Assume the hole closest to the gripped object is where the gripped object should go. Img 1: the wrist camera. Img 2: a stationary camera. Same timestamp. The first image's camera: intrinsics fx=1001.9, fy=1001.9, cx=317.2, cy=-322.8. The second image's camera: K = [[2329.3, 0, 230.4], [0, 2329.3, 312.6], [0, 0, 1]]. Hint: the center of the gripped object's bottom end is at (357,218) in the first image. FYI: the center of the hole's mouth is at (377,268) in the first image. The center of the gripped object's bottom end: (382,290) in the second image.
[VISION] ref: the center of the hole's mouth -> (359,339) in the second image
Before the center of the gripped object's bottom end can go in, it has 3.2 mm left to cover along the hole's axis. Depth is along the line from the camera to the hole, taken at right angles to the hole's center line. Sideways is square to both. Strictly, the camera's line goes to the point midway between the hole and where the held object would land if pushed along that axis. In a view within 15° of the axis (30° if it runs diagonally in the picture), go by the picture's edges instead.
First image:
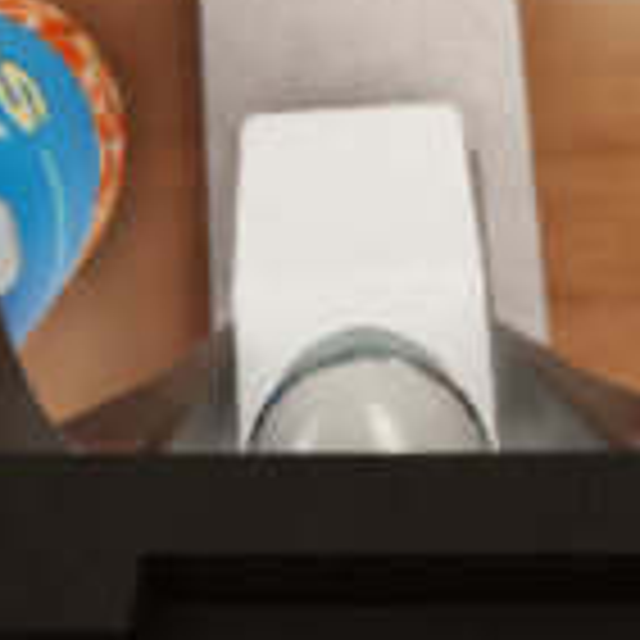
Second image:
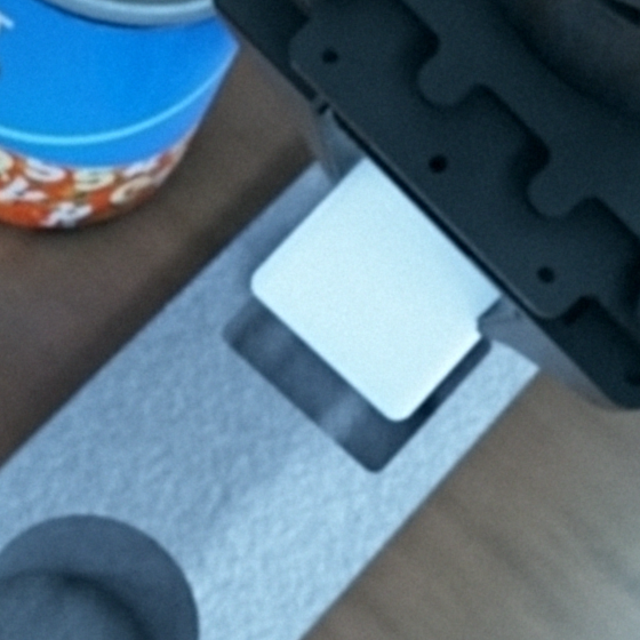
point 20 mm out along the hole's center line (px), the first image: (378,320)
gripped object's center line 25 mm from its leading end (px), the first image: (360,291)
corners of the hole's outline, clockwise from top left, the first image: (260,155), (479,144), (500,387), (271,396)
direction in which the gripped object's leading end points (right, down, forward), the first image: [0.02, 0.11, 0.99]
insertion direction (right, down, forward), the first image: [0.05, 0.18, 0.98]
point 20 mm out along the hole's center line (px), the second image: (394,293)
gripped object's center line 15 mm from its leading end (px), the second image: (407,261)
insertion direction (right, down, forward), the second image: [-0.26, 0.41, 0.87]
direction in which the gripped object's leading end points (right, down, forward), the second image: [-0.23, 0.34, 0.91]
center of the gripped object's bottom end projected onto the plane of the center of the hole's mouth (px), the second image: (377,297)
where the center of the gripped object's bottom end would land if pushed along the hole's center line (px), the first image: (357,212)
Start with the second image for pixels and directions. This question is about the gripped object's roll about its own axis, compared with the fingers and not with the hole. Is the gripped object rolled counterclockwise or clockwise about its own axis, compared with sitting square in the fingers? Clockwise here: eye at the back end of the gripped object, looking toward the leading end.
counterclockwise
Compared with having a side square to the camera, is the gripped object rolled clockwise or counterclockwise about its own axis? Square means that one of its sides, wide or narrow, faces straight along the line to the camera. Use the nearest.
clockwise
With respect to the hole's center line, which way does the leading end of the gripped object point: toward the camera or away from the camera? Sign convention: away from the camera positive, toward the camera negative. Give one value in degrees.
+5
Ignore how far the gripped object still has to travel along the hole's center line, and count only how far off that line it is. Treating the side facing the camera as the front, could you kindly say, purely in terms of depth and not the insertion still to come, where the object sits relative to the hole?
Behind it
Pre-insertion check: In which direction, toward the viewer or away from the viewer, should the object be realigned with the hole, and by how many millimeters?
Toward the viewer, 9 mm
